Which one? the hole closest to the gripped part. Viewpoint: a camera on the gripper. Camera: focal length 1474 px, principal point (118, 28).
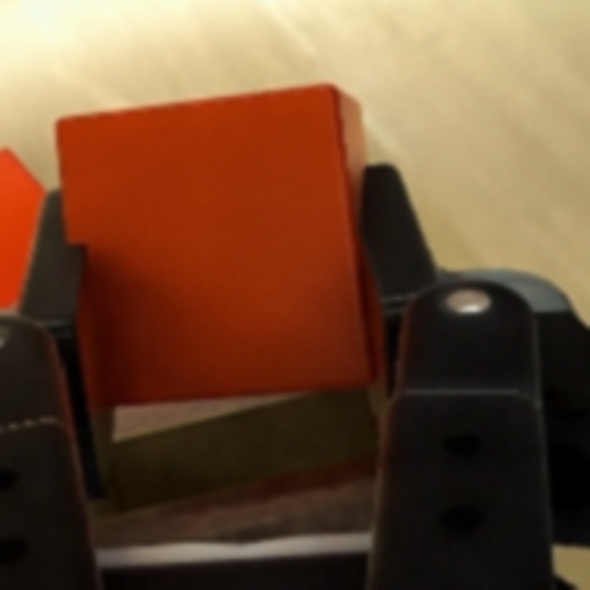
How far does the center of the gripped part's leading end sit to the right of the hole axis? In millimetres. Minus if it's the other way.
4
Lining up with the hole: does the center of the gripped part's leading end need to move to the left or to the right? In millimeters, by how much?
Left, 4 mm
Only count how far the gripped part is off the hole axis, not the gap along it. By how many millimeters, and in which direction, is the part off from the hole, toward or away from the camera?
14 mm toward the camera
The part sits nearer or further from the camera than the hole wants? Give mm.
Nearer, 14 mm.
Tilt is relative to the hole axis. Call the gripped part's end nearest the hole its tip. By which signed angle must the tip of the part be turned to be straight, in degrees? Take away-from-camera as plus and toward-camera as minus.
+7°
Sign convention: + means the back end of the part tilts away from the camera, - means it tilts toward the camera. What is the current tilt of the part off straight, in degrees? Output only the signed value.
+7
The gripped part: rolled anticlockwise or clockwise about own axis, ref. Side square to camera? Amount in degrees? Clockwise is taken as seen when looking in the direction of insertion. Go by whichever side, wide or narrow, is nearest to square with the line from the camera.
Clockwise, 10 deg
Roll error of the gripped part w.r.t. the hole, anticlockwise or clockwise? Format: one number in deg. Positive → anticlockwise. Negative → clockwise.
-7
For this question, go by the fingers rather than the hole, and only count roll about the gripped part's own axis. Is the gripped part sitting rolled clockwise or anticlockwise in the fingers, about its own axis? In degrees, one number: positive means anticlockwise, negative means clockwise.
-10
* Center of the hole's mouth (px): (228, 447)
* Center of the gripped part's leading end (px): (246, 384)
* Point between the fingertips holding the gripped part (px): (226, 249)
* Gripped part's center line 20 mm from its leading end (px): (226, 213)
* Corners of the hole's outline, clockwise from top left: (103, 444), (365, 379), (380, 451), (69, 525)
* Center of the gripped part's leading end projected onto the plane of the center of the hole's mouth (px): (269, 470)
